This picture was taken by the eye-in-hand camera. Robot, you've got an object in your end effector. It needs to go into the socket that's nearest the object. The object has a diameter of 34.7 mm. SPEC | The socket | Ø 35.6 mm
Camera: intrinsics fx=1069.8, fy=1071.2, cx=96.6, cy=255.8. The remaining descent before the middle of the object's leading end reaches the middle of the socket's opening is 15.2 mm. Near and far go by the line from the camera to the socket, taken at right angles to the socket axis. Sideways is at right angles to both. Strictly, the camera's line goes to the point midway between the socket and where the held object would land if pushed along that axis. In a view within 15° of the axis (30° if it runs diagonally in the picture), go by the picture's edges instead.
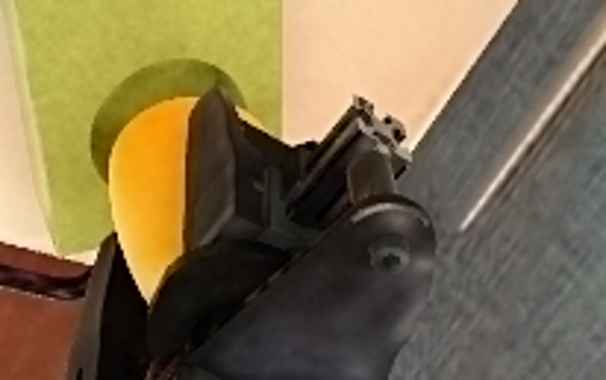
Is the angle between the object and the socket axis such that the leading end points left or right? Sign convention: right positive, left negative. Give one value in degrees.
17
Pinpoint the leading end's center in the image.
(193, 169)
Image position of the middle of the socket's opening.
(169, 133)
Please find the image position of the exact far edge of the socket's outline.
(201, 188)
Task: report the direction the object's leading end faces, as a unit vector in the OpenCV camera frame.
[0.08, -0.62, 0.78]
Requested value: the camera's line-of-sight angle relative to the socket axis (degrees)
36°
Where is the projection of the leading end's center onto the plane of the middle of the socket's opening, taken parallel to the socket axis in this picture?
(171, 131)
